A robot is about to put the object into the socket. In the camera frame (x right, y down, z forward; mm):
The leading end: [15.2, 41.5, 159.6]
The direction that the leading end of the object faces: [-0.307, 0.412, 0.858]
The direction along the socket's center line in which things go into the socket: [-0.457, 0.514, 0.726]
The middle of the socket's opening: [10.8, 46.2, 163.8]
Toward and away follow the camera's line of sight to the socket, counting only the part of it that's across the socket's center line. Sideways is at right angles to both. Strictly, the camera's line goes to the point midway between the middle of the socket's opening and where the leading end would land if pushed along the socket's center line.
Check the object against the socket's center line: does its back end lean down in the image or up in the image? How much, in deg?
2° down

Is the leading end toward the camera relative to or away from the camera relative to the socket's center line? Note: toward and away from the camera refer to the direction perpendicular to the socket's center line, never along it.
Away

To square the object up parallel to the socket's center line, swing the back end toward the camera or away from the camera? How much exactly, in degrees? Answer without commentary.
13° away
